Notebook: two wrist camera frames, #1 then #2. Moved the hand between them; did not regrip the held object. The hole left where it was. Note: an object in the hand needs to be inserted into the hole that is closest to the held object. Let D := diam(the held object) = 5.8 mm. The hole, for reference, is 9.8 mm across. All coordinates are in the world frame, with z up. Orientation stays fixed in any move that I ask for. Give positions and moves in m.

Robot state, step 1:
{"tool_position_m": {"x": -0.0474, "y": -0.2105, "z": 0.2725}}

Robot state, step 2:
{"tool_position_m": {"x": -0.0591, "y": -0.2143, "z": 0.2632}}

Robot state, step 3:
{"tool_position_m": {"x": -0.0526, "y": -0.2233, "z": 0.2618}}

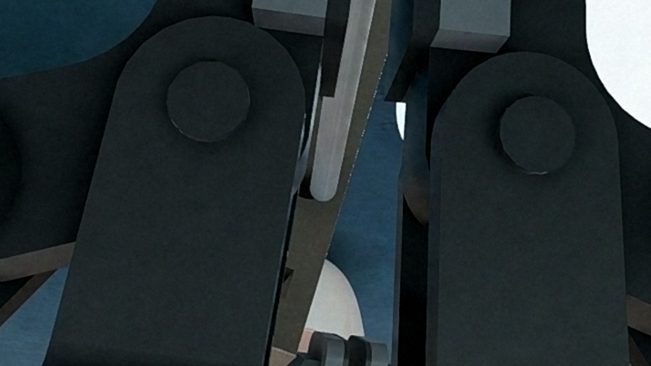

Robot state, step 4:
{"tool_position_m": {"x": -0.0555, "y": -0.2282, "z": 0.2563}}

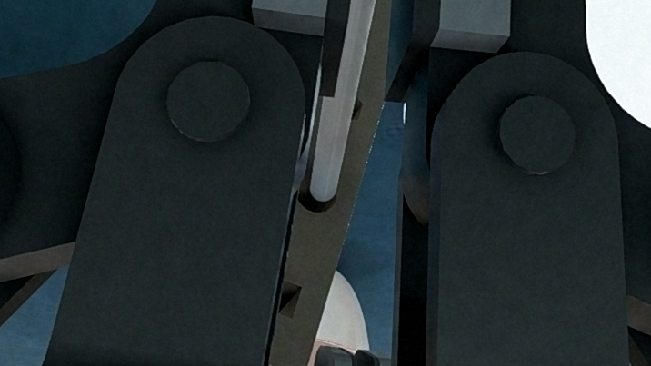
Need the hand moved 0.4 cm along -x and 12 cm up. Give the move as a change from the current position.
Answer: {"x": -0.0040, "y": 0.0000, "z": 0.1200}
